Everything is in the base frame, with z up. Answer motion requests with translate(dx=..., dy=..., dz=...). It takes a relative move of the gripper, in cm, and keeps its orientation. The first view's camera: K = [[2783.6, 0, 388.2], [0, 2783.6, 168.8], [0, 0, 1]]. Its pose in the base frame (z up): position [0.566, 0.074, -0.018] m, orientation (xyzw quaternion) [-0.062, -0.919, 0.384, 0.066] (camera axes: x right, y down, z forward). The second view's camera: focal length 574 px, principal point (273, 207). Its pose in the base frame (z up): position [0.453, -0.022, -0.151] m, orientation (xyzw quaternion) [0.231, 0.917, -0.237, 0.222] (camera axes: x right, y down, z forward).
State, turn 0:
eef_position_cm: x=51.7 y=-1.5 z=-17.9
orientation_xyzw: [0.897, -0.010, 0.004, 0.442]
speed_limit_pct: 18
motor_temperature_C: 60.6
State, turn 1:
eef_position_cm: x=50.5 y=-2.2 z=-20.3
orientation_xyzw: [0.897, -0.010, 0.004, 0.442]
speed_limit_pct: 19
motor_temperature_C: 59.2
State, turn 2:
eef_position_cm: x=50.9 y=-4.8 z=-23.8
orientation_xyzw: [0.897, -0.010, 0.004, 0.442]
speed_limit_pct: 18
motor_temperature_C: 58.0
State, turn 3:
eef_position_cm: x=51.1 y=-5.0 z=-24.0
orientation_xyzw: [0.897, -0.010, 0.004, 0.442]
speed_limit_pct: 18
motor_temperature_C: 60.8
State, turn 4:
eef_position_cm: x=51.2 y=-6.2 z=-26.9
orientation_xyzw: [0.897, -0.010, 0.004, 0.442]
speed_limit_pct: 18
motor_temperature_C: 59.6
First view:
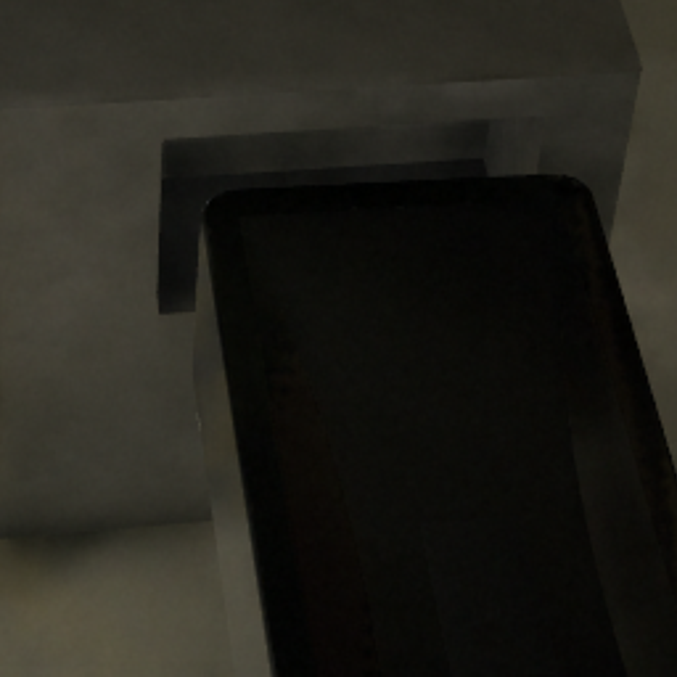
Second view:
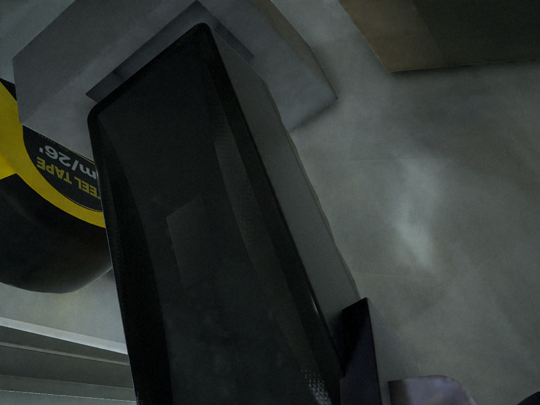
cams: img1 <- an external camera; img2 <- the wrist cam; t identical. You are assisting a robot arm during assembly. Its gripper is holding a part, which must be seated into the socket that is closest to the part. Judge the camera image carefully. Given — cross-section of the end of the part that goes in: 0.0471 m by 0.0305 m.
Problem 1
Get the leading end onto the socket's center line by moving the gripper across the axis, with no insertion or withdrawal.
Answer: translate(dx=0.2, dy=0.0, dz=-0.5)

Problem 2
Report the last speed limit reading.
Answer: 18%

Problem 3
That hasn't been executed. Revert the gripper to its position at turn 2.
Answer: translate(dx=-0.3, dy=1.4, dz=3.1)

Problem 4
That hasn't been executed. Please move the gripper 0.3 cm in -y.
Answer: translate(dx=0.0, dy=-0.3, dz=0.0)
